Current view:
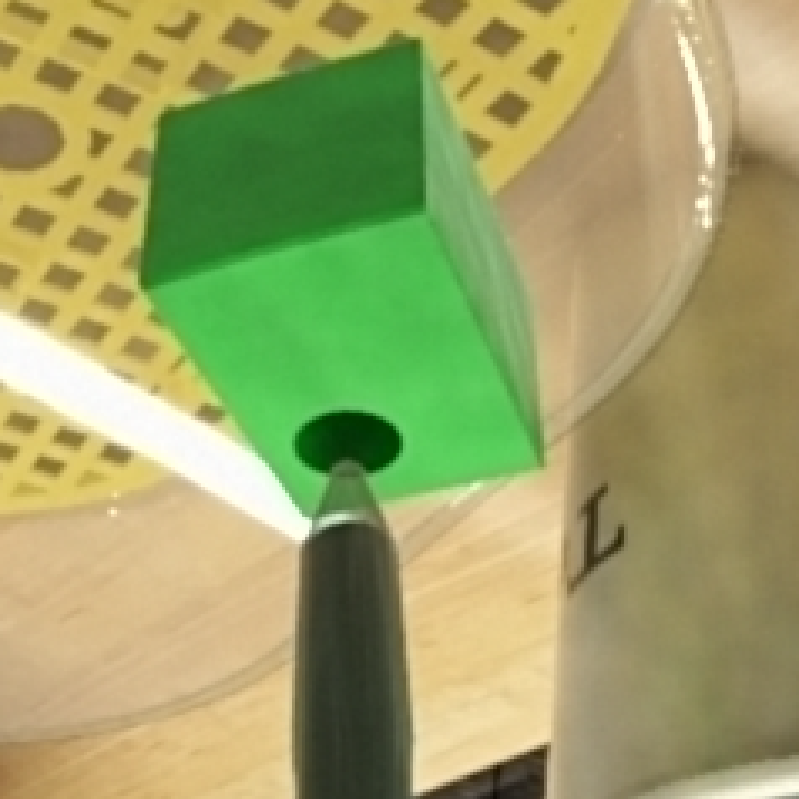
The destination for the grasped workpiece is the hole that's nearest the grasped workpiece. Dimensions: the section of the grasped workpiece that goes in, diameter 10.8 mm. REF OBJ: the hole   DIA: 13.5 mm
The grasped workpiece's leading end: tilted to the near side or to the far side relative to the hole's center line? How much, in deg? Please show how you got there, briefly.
If it were straight, the grasped workpiece would be seen about 52° from end-on
It's seen about 32° from end-on
Its tail end leans 52 - 32 = 20° to the near side, so its leading end points to the far side
So: far side, 20°

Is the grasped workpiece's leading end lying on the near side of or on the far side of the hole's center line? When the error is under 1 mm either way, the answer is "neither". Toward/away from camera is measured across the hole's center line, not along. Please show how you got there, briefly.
Leading end at (347, 467), hole at (348, 444)
Gap along the axis ≈ 10.0 mm
Pushed straight in, it lands at (347, 401)
Its miss has a component of 43.1 px to the near side
Scale that way ≈ 5.18 px/mm
Offset = 43.1 / 5.18 = 8.3 mm
So: near side
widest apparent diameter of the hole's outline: 110 px
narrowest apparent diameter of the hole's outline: 68 px
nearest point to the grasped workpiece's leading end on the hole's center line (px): (348, 509)
